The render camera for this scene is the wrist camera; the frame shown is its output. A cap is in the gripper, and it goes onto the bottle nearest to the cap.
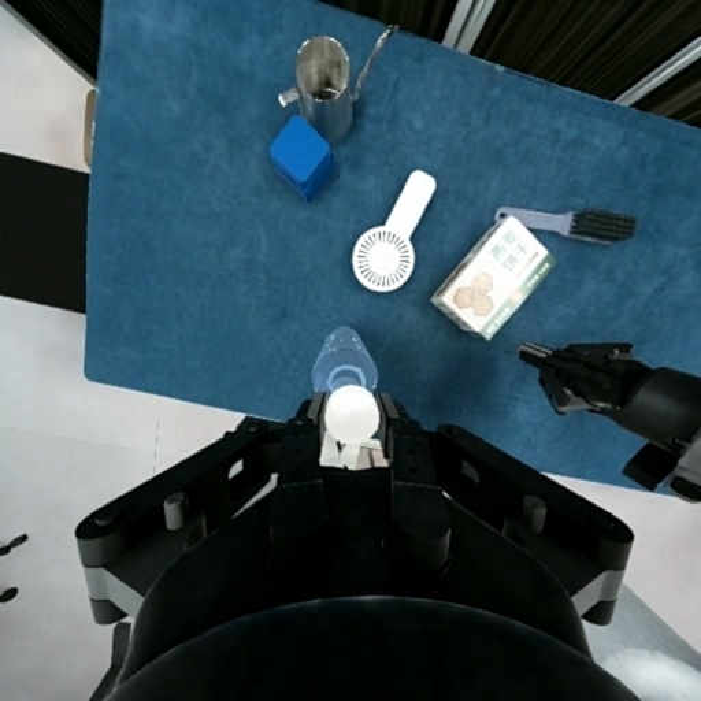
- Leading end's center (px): (351, 410)
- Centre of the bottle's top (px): (346, 384)
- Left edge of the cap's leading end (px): (325, 412)
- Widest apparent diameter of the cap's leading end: 51 px
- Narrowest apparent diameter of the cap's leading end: 50 px
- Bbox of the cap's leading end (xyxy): [325, 385, 377, 435]
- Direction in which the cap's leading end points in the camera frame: [-0.02, -0.09, 1.00]
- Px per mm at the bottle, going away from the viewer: 1.2
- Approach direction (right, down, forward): [-0.03, -0.19, 0.98]

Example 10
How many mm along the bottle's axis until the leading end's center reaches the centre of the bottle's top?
Hard to tell at this size: roughly 48 to 69 mm. A closer look would help.
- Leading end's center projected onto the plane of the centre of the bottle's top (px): (349, 384)

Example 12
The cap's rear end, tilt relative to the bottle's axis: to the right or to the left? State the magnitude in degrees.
0 degrees

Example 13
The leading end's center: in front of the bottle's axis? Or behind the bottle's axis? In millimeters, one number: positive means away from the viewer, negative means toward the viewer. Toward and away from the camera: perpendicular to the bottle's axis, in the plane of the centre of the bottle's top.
0.2
